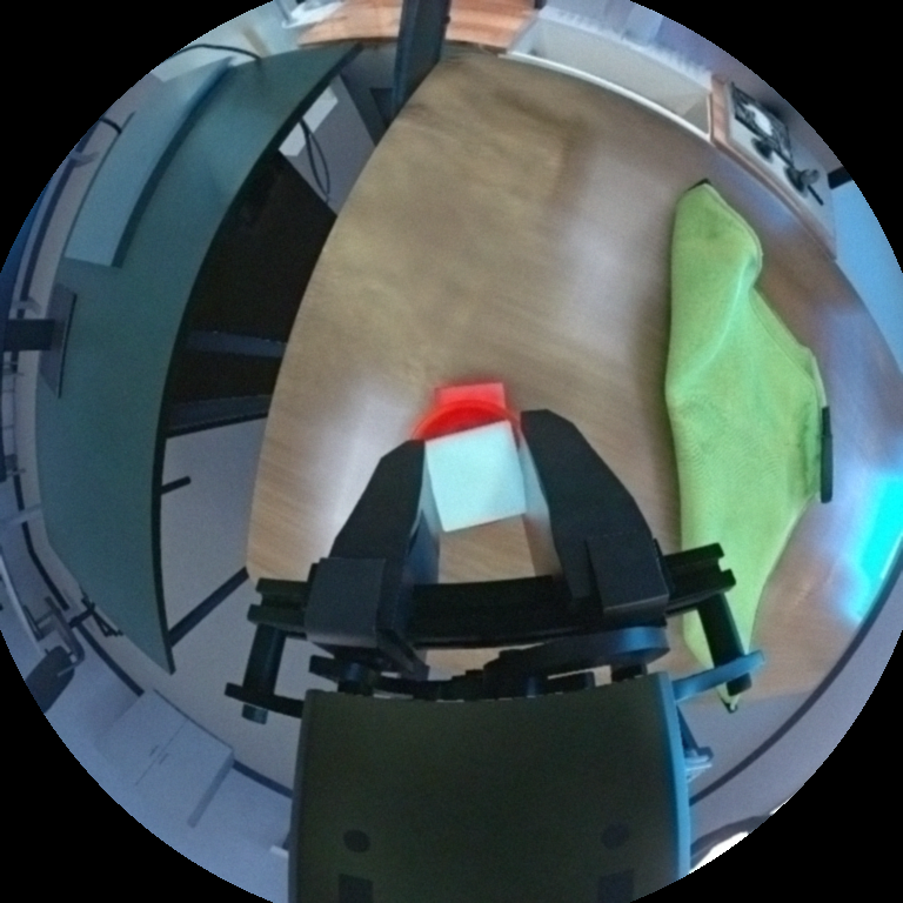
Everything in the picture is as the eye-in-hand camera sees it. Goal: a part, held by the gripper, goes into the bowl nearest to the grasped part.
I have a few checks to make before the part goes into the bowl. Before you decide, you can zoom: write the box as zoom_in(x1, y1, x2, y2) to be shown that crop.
zoom_in(380, 360, 600, 580)
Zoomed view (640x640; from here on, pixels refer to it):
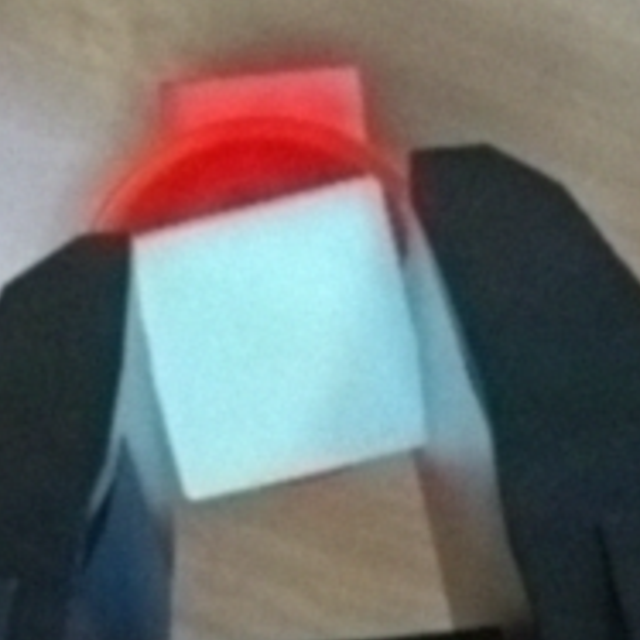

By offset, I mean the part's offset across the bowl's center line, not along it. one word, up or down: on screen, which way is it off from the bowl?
up

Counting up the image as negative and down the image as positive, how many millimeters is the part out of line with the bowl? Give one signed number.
-3.1 mm

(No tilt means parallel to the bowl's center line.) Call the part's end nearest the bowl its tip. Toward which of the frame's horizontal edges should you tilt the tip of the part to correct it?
Toward the top edge

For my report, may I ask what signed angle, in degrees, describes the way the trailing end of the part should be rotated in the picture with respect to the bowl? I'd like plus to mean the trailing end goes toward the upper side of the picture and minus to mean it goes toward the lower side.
-7°
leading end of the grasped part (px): [282, 311]
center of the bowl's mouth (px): [264, 311]
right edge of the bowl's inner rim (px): [438, 314]
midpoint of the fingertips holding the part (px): [280, 291]
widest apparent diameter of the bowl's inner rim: 345 px
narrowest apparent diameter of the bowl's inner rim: 334 px
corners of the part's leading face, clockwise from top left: [152, 231], [359, 178], [411, 390], [207, 440]
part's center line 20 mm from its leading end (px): [280, 340]
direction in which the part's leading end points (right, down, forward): [0.08, -0.08, 0.99]
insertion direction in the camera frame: [0.08, -0.19, 0.98]
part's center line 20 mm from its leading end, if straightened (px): [280, 366]
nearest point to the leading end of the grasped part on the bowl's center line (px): [261, 339]
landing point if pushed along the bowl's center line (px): [283, 286]
